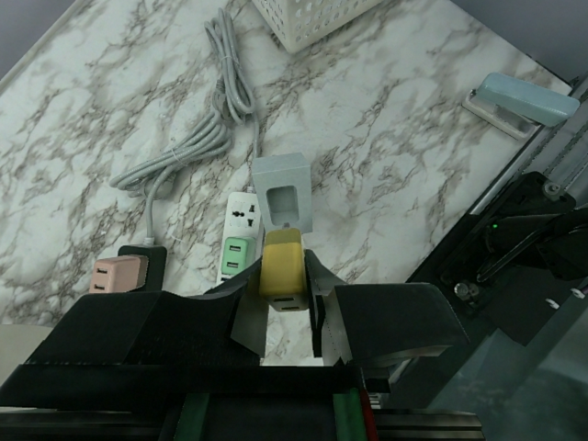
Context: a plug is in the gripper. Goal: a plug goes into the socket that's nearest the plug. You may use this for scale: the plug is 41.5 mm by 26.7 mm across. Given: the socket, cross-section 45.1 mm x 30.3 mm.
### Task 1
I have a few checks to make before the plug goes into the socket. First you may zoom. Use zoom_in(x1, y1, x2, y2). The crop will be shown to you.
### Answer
zoom_in(200, 190, 380, 370)
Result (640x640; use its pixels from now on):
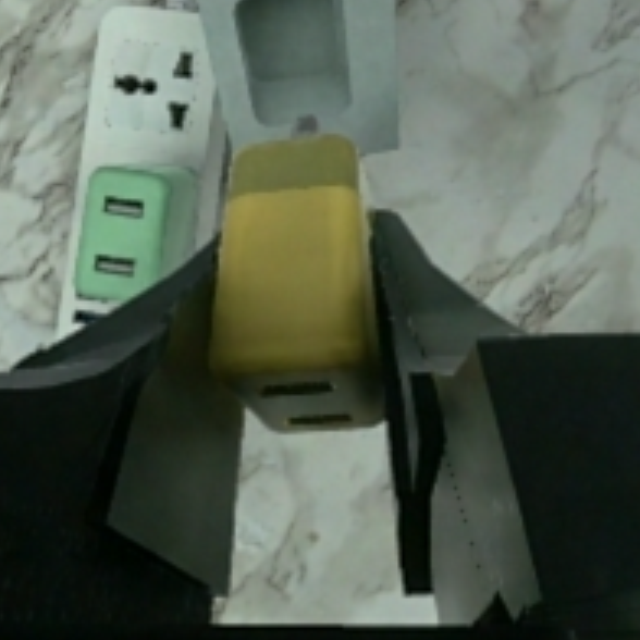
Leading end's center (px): [311, 133]
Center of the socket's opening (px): [296, 59]
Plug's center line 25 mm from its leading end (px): [310, 223]
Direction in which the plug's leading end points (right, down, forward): [-0.01, -0.75, 0.66]
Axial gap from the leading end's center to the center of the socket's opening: 36 mm
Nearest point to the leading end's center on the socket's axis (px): [311, 133]
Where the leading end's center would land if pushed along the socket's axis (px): [296, 59]
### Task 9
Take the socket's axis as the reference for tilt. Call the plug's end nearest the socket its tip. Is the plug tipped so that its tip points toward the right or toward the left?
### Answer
Its tip points toward the right.
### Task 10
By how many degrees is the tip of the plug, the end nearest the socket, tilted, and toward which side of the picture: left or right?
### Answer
10° to the right
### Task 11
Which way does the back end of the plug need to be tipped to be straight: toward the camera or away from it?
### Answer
The back end needs to be tipped toward the camera.
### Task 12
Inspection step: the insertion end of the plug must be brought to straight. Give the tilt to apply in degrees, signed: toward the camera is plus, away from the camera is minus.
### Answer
-12°
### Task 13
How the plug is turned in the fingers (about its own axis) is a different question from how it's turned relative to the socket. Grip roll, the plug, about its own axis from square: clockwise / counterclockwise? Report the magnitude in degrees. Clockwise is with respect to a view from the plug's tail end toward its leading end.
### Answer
Counterclockwise, 6°
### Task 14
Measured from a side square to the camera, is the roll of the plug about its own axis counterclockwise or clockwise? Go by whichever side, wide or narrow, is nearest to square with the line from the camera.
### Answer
Counterclockwise
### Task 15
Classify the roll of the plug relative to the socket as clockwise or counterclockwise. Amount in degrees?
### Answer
Counterclockwise, 7°
